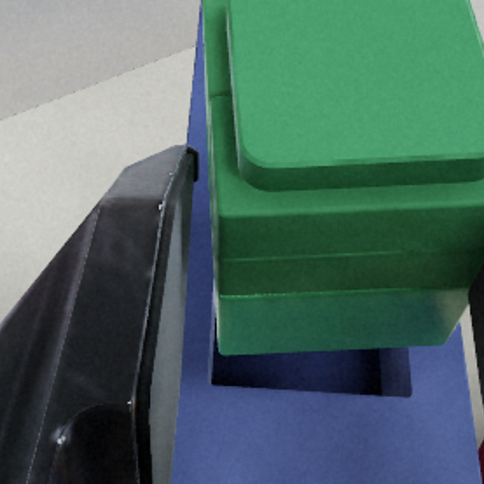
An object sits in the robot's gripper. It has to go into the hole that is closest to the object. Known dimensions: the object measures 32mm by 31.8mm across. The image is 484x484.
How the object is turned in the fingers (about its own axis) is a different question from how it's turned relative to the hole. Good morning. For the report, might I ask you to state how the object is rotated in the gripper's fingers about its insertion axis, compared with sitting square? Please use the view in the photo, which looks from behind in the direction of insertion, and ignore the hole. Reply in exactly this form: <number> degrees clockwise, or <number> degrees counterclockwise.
6 degrees counterclockwise

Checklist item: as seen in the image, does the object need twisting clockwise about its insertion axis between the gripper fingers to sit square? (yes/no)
Yes

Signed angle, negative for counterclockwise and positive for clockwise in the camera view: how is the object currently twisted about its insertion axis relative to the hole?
-6°

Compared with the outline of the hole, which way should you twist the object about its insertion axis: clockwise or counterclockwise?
Twist it clockwise.

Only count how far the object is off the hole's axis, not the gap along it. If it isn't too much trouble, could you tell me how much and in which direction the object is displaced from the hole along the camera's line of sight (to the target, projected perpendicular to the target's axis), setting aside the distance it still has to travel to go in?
3.6 mm toward the camera

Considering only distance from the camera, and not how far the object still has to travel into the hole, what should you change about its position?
Move it farther from the camera

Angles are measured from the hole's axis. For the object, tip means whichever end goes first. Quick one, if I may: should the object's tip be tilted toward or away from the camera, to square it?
Toward
